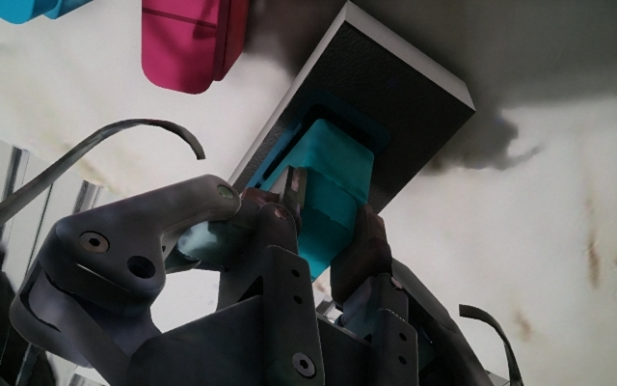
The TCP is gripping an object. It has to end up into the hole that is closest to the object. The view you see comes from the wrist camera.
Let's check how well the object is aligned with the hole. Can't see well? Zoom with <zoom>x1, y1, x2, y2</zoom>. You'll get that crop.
<zoom>190, 50, 460, 320</zoom>
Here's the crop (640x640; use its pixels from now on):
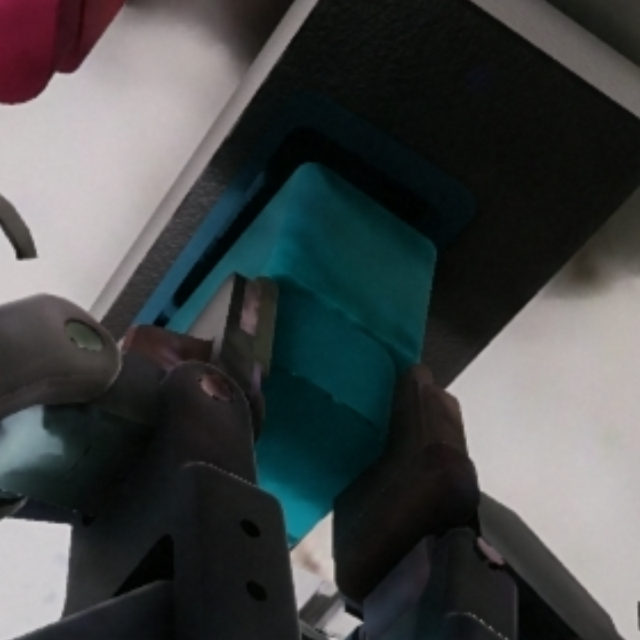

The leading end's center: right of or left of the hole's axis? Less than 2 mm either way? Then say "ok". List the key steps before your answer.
Leading end at (283, 305), hole at (283, 286)
Gap along the axis ≈ 7.0 mm
Pushed straight in, it lands at (286, 287)
Its miss has a component of 3.7 px right
Scale that way ≈ 4.75 px/mm
Offset = 3.7 / 4.75 = 0.8 mm
Answer: ok

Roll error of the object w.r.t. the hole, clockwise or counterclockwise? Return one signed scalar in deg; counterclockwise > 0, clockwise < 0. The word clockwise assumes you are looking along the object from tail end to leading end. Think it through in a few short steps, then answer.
Across its leading end, its midline runs from (218, 262) to (346, 347)
Matched to the hole, that would run from (216, 264) to (348, 345)
So it's rolled about 3° clockwise
Answer: -3

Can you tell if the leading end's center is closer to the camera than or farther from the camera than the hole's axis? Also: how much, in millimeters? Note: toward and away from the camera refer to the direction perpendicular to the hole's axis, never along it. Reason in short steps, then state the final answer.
Leading end at (283, 305), hole at (283, 286)
Gap along the axis ≈ 7.0 mm
Pushed straight in, it lands at (286, 287)
Its miss has a component of 0.1 px farther from the camera
Scale that way ≈ 3.99 px/mm
Offset = 0.1 / 3.99 = 0.0 mm
Answer: 0.0 mm

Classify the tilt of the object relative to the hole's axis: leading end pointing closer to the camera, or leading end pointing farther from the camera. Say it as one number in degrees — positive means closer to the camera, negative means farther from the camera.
3

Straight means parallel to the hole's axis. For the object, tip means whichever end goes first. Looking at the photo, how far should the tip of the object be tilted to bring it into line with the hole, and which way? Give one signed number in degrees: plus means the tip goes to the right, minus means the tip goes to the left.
-3°
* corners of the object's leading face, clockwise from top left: (309, 153), (445, 249), (261, 432), (140, 355)
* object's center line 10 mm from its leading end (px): (274, 334)
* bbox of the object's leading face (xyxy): [140, 153, 445, 432]
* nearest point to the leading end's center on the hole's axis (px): (279, 305)
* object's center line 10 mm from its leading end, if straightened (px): (278, 333)
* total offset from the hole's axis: 0.8 mm
